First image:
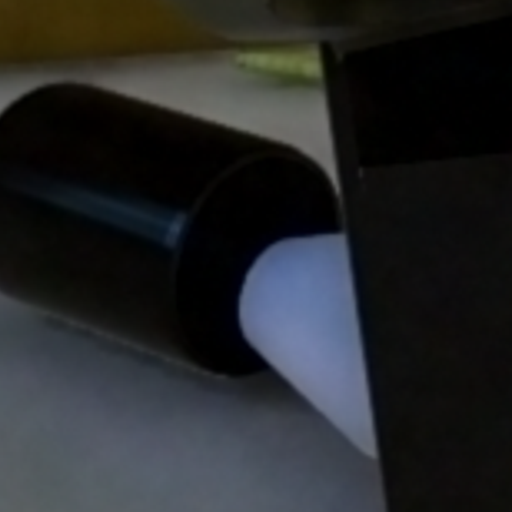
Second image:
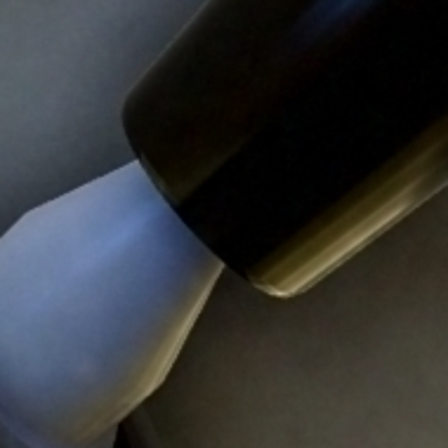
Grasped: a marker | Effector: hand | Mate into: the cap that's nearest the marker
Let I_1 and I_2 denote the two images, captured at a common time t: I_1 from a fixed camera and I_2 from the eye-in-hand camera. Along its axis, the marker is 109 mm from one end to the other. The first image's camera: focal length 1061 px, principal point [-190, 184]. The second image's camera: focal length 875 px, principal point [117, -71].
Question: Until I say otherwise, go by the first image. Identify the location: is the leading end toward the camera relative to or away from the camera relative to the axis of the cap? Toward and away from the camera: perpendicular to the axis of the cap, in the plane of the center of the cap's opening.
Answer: Away

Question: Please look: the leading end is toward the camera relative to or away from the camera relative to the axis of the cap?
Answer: Away
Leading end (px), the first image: [284, 296]
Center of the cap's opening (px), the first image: [259, 264]
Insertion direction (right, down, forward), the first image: [-0.41, -0.20, 0.89]
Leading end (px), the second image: [194, 196]
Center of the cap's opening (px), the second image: [209, 190]
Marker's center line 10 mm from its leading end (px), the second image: [94, 292]
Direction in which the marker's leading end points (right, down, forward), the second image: [0.69, -0.71, -0.14]
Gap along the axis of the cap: 1.6 mm
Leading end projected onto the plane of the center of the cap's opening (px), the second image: [211, 180]
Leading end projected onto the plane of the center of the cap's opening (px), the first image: [265, 289]
